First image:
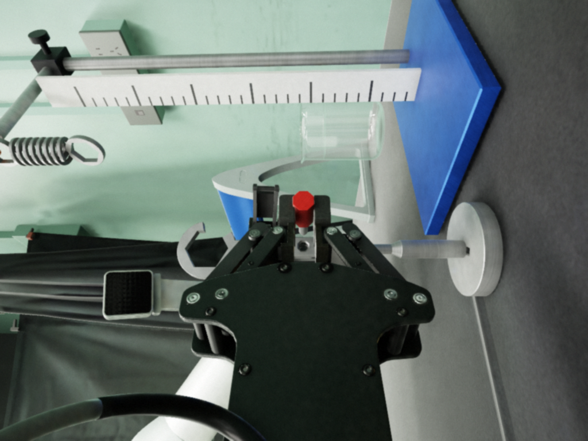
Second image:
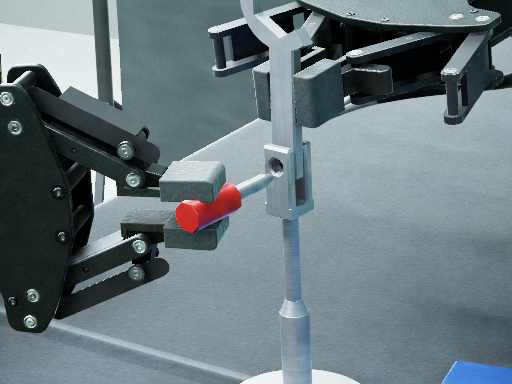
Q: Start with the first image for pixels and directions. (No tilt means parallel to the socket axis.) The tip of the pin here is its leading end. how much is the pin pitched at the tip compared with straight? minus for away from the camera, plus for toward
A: +2°
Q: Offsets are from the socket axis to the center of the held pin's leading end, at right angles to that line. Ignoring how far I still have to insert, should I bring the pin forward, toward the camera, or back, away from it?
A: I should bring it forward.
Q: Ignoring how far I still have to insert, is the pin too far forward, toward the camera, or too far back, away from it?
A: It's too far back.
